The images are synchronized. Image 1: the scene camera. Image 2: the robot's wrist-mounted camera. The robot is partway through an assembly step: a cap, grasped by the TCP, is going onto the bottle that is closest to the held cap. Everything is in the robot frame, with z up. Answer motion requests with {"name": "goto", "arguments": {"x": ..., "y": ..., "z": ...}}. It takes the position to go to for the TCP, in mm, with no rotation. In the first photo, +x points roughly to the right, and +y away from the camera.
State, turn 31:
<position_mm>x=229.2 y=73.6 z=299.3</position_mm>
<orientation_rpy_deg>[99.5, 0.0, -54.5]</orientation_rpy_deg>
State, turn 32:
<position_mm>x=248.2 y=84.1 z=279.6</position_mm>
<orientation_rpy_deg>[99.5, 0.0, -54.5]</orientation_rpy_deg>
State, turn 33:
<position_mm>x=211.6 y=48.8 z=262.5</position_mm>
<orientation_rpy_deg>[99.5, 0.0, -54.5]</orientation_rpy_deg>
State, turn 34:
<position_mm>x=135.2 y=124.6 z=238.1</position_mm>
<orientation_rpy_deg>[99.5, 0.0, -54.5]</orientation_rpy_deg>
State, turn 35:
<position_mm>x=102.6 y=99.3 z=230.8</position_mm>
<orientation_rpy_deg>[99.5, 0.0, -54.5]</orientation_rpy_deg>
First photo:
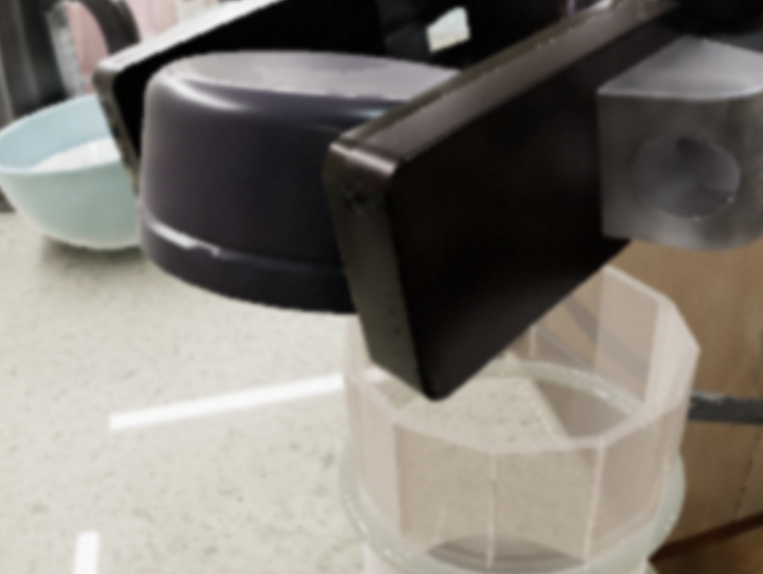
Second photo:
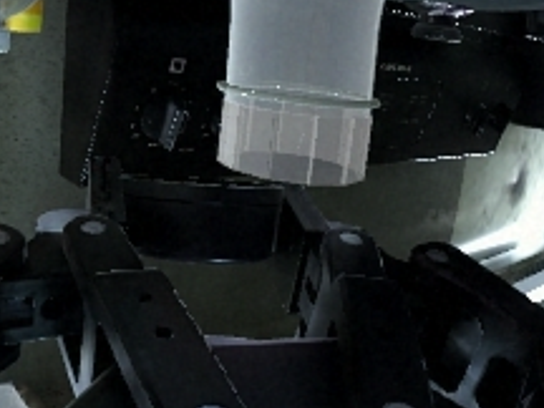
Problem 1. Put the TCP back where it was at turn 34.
{"name": "goto", "arguments": {"x": 135.2, "y": 124.6, "z": 238.1}}
